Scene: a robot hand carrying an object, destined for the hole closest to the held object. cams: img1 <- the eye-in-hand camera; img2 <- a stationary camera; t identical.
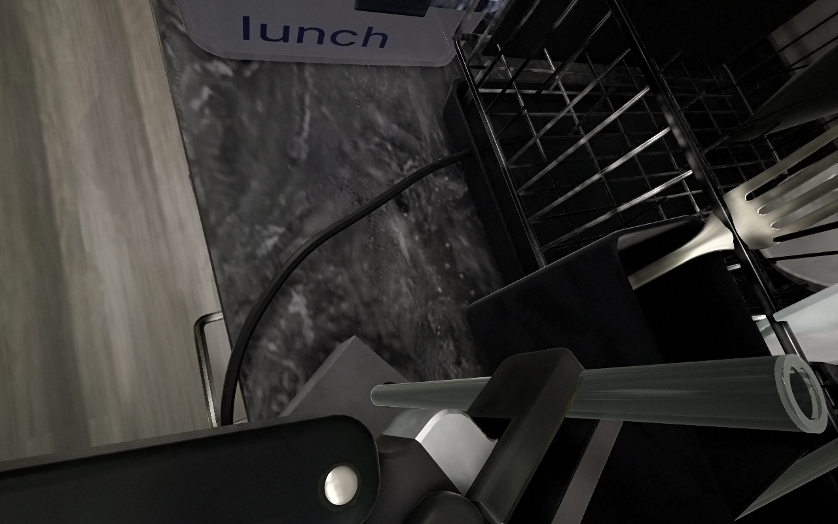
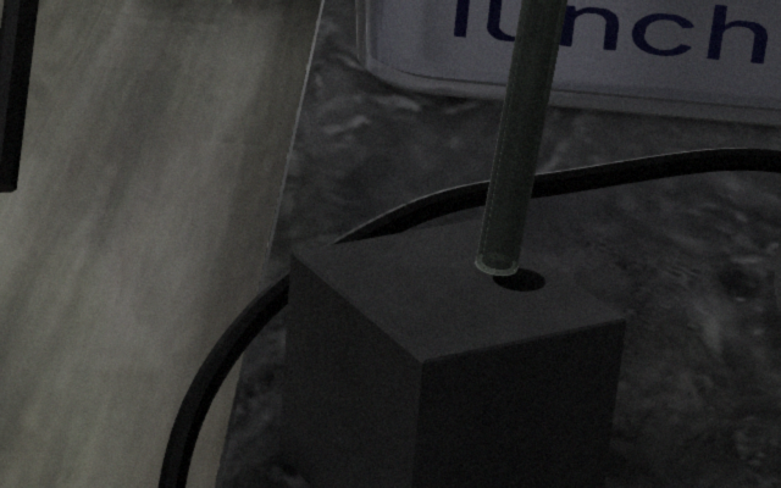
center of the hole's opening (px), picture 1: (389, 394)
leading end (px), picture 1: (380, 395)
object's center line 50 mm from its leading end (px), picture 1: (425, 395)
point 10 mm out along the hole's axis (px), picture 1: (395, 394)
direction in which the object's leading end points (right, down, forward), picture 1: [-0.44, 0.31, 0.85]
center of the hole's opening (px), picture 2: (519, 279)
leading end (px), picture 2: (496, 265)
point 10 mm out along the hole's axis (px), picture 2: (523, 239)
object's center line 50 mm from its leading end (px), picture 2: (533, 62)
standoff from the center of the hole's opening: 2.2 mm
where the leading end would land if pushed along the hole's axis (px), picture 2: (495, 274)
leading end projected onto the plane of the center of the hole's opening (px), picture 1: (378, 395)
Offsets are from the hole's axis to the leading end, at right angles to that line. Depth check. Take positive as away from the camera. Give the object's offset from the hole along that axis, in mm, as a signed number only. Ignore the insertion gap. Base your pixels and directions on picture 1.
-5.6
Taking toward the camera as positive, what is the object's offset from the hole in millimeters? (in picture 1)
5.6 mm
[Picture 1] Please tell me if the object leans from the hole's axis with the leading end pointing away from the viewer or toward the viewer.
toward
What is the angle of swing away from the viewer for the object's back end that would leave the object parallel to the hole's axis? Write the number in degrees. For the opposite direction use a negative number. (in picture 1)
-4.1
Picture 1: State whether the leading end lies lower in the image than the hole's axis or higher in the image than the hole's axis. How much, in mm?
lower, 0.4 mm
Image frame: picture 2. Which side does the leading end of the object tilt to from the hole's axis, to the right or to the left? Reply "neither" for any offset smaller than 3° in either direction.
left
